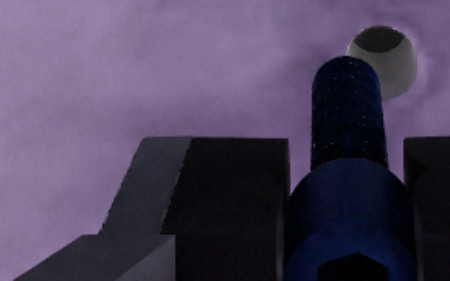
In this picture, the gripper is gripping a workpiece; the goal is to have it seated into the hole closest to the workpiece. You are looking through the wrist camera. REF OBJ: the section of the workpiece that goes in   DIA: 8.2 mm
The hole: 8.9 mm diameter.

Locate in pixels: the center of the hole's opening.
(381, 62)
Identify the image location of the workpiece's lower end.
(345, 84)
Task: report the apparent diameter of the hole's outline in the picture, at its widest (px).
73 px
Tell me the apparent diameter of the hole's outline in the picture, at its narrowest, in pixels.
69 px
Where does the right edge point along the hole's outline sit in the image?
(417, 61)
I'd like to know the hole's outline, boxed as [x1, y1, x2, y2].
[346, 26, 416, 98]
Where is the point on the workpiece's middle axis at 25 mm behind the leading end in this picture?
(350, 265)
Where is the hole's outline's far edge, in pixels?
(383, 99)
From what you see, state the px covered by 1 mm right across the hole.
7.8
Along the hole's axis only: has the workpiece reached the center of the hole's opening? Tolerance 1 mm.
no
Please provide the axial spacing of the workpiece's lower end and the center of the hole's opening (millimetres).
5.1 mm
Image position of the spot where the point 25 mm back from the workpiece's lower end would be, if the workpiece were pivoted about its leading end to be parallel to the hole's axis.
(346, 216)
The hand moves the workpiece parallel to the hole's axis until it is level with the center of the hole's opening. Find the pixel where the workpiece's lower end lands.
(345, 65)
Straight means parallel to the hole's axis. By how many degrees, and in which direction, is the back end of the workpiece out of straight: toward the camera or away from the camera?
10°, away from the camera
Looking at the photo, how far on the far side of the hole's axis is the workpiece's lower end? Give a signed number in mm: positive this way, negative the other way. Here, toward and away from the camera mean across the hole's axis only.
+0.2
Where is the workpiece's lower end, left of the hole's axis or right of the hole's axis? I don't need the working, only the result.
left
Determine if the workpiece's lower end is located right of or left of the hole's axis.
left
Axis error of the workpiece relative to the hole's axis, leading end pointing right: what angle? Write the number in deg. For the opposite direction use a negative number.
0
